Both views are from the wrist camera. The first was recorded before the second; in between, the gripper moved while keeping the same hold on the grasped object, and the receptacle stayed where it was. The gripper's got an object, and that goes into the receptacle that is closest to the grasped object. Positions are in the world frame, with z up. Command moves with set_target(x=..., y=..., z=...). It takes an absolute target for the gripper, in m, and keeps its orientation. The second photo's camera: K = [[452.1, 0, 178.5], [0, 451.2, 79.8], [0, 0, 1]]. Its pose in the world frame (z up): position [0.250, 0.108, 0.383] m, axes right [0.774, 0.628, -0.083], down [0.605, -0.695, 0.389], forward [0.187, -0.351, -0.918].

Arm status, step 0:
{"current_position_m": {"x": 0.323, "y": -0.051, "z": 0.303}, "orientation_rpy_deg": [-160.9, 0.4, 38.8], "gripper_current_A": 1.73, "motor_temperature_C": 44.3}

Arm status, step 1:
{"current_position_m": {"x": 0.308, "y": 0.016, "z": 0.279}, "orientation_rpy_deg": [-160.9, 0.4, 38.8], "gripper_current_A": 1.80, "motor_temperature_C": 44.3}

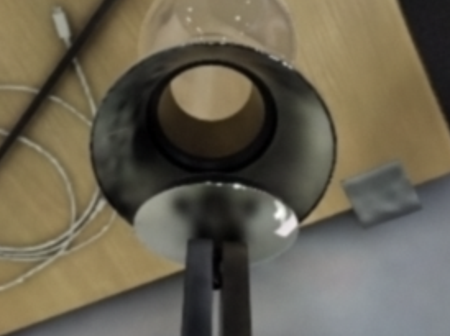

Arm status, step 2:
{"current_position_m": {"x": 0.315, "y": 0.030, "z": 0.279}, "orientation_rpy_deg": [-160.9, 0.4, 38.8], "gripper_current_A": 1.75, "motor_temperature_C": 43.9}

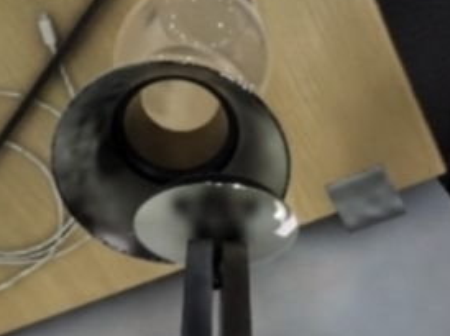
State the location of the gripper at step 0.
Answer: {"x": 0.323, "y": -0.051, "z": 0.303}
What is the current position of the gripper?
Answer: {"x": 0.315, "y": 0.030, "z": 0.279}
